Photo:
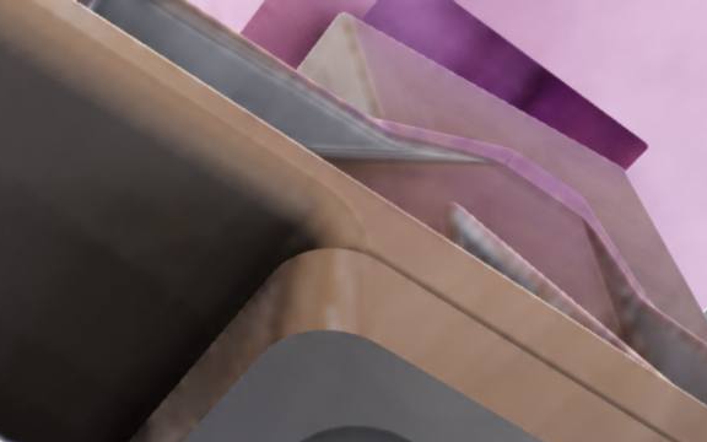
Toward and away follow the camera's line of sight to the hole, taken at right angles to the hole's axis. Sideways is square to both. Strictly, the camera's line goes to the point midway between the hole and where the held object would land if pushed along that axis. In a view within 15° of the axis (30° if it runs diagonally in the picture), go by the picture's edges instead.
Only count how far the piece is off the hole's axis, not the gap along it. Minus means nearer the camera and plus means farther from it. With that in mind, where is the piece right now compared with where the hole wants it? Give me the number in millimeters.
-4 mm
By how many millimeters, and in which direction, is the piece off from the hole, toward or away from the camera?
4 mm toward the camera
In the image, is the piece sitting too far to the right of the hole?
No
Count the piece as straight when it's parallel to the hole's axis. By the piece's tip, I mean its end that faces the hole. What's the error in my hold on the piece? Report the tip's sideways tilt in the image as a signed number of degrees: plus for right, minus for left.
6°
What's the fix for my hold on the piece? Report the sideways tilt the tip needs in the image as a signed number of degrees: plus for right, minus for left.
-6°
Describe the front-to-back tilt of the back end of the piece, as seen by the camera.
Leaning away from the camera
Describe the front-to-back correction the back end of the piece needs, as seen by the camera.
Leaning toward the camera
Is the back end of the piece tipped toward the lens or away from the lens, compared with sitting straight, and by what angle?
Away from the lens, 3°
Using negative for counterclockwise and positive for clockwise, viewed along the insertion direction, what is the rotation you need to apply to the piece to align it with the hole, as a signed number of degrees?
+5°
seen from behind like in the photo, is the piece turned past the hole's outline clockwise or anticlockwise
anticlockwise
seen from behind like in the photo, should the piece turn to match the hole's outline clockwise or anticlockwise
clockwise
